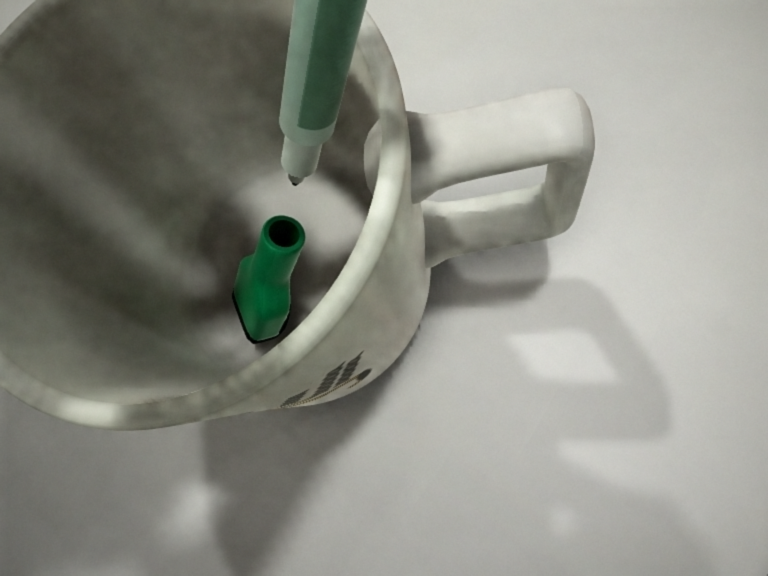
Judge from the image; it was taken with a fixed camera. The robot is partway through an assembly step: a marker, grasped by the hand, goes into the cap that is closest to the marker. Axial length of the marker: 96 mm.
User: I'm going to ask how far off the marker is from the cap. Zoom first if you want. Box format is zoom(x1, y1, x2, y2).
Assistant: zoom(130, 80, 380, 330)
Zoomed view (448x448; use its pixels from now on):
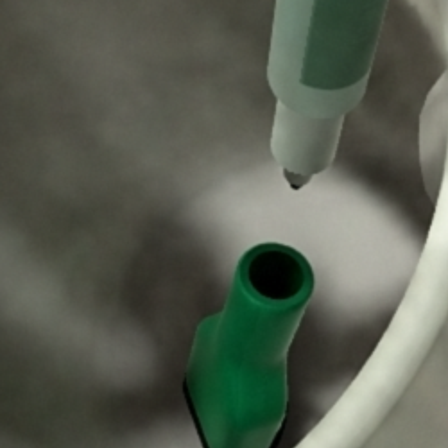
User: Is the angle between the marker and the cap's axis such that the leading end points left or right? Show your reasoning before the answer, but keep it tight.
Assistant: Leading end at [295, 187]
30 mm back along its center line: [328, 22]
If it were straight, that would be at [354, 12]
The difference has a component of 21.8 px left
At about 10.85 px/mm, that's 21.8 / 10.85 = 2.0 mm
Its tail end leans asin(2.0 / 30) = 4° that way, so its leading end points right
So: right
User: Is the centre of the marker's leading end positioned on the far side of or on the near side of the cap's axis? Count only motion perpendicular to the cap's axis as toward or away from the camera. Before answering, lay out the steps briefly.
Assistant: Leading end at [295, 187], cap at [276, 275]
Gap along the axis ≈ 21.4 mm
Pushed straight in, it lands at [263, 278]
Its miss has a component of 7.7 px to the near side
Scale that way ≈ 6.67 px/mm
Offset = 7.7 / 6.67 = 1.2 mm
So: near side
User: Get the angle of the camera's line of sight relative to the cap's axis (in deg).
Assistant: 31 degrees
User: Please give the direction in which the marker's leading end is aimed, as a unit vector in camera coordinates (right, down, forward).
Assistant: [-0.21, 0.38, 0.90]
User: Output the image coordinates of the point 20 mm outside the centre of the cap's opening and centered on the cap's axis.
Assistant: [306, 190]
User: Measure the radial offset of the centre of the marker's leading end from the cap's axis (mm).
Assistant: 1.7 mm
